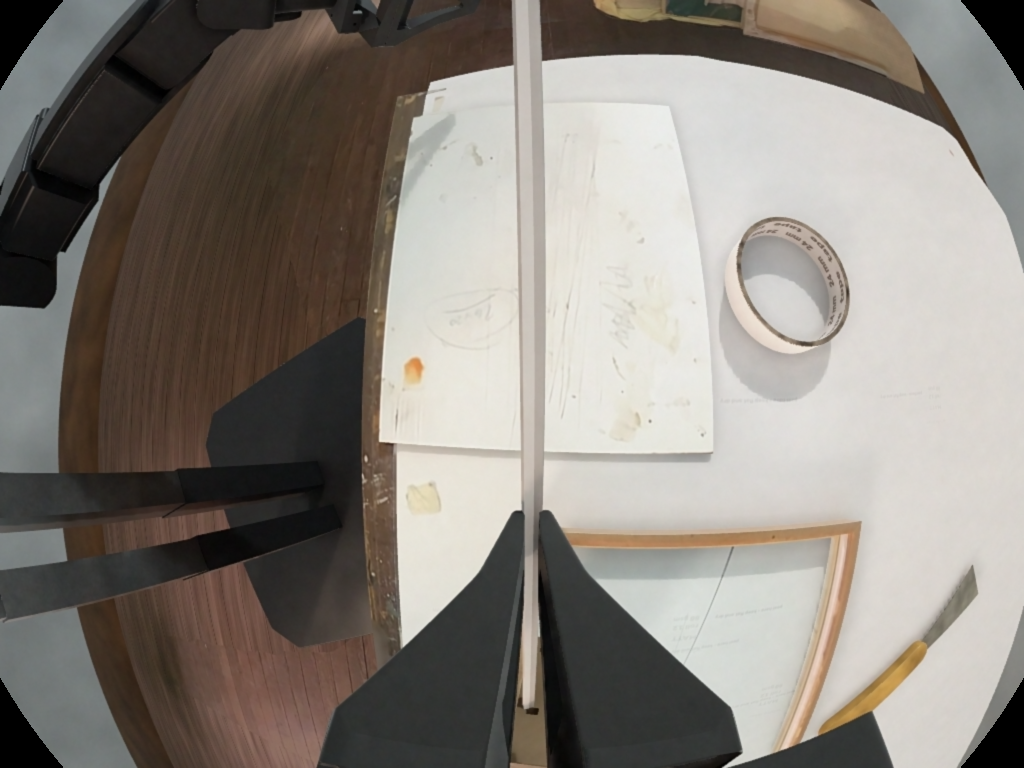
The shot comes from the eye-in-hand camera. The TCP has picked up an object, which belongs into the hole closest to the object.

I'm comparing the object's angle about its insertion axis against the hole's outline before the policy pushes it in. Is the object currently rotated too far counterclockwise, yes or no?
Yes.

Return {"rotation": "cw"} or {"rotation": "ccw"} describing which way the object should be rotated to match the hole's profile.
{"rotation": "cw"}

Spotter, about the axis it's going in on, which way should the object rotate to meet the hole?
Clockwise

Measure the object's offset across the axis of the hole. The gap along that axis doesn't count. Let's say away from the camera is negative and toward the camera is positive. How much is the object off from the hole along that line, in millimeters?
-3.0 mm

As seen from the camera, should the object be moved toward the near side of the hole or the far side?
near

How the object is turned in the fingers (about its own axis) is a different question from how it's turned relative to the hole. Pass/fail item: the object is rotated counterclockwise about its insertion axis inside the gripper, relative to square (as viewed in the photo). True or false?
True

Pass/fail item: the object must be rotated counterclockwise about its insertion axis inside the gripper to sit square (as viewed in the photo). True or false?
False

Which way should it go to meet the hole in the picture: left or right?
Right

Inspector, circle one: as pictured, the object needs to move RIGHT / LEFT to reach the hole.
Right

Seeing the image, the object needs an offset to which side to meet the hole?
The right
